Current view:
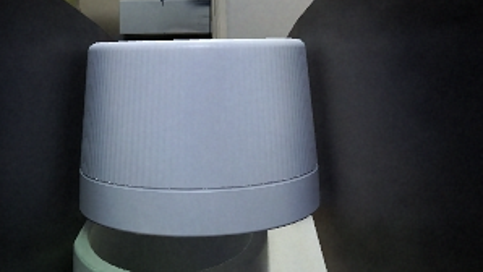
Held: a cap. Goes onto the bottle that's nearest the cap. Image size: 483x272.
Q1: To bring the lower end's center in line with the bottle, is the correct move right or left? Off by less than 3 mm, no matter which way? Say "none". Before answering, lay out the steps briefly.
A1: Lower end at (199, 200), bottle at (170, 227)
Gap along the axis ≈ 3.3 mm
Pushed straight on, it lands at (200, 226)
Its miss has a component of 29.3 px right
Scale that way ≈ 7.64 px/mm
Offset = 29.3 / 7.64 = 3.8 mm
Final answer: left

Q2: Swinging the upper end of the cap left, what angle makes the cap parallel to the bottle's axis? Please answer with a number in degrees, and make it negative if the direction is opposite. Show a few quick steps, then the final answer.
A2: Lower end at (199, 200)
20 mm back along its center line: (196, 45)
If it were straight, that would be at (196, 47)
The difference has a component of 0.4 px right
At about 7.39 px/mm, that's 0.4 / 7.39 = 0.1 mm
Its upper end leans asin(0.1 / 20) = 0° that way
Final answer: 0

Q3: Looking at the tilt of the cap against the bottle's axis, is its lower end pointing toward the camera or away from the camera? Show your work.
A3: If it were straight, the cap would be seen about 66° from end-on
It's seen about 77° from end-on
Its upper end leans 77 - 66 = 11° away from the camera, so its lower end points toward the camera
Final answer: toward
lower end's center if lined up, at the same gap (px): (170, 201)
